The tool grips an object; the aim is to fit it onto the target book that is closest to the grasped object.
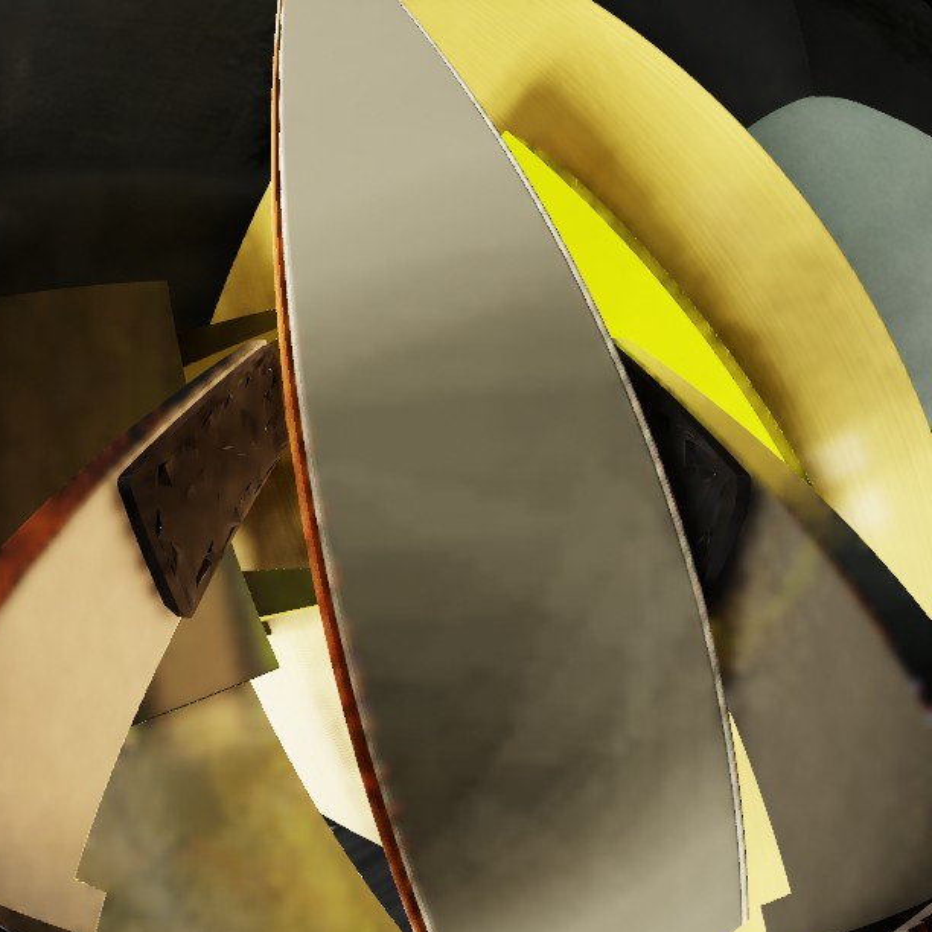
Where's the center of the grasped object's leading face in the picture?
[421, 402]
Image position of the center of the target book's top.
[531, 447]
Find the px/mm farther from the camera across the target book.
1.9
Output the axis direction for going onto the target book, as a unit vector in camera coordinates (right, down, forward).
[0.71, -0.20, 0.68]
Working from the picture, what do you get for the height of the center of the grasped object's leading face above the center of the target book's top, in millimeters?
67.5
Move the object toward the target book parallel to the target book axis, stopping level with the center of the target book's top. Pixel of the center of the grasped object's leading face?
[542, 391]
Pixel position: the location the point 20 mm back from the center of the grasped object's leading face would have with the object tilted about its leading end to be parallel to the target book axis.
[368, 408]
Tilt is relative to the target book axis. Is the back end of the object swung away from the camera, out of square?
Yes
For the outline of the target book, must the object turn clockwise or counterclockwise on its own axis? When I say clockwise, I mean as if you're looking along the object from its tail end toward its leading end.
counterclockwise
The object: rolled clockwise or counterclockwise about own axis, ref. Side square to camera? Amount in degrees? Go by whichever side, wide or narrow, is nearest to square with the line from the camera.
27 degrees counterclockwise
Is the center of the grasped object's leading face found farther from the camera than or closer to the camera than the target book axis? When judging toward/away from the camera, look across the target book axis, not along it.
closer
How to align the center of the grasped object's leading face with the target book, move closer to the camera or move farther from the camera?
farther
